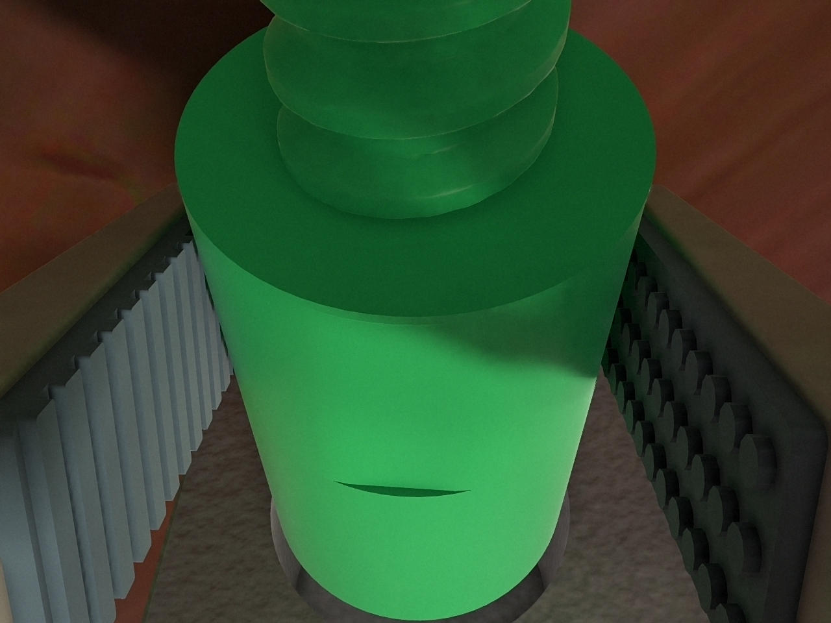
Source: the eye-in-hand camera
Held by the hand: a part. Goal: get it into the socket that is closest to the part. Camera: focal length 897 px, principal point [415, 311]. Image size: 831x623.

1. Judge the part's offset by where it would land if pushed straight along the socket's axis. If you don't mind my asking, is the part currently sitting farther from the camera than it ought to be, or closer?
closer
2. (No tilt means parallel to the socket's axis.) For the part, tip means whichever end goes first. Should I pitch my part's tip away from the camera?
No.
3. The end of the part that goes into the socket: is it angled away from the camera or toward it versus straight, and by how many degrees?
Away from the camera, 3°
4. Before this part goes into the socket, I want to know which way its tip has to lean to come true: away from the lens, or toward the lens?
Toward the lens
